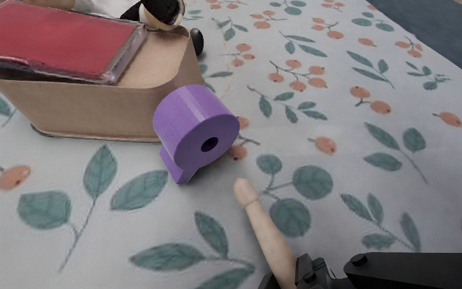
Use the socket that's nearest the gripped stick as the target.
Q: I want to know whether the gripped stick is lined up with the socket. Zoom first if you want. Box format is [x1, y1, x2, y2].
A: [150, 110, 310, 270]
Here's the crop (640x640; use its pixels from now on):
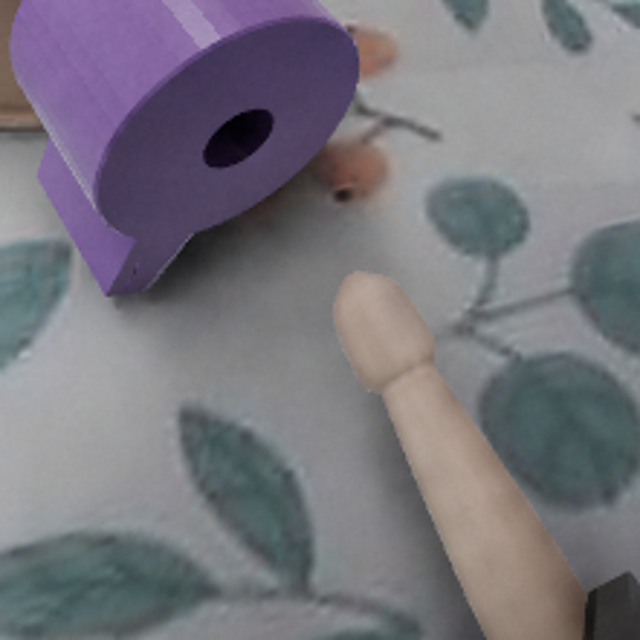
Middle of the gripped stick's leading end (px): (350, 275)
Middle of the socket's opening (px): (239, 139)
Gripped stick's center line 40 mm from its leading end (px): (480, 508)
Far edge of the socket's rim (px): (251, 154)
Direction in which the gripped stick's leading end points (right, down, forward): [-0.46, -0.78, 0.41]
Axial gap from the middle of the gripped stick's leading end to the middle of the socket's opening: 32 mm
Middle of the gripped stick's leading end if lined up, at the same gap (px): (341, 272)
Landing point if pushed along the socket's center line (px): (251, 146)
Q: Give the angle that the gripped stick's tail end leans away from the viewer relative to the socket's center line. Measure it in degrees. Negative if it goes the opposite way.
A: +2
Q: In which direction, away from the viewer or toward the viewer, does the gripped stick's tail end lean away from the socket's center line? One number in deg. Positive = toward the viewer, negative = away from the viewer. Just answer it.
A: -2
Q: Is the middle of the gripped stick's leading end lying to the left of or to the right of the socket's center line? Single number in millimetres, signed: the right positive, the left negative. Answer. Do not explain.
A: +1
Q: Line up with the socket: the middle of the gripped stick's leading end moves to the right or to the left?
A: Left
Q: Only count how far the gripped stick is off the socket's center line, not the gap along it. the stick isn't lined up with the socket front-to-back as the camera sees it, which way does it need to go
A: forward, toward the camera
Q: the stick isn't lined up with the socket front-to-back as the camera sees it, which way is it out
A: back, away from the camera
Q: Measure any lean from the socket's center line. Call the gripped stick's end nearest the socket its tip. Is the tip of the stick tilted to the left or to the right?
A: The tip is tilted to the right.
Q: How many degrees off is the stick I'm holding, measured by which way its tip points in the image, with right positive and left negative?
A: 8°
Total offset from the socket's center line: 5 mm
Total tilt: 8°
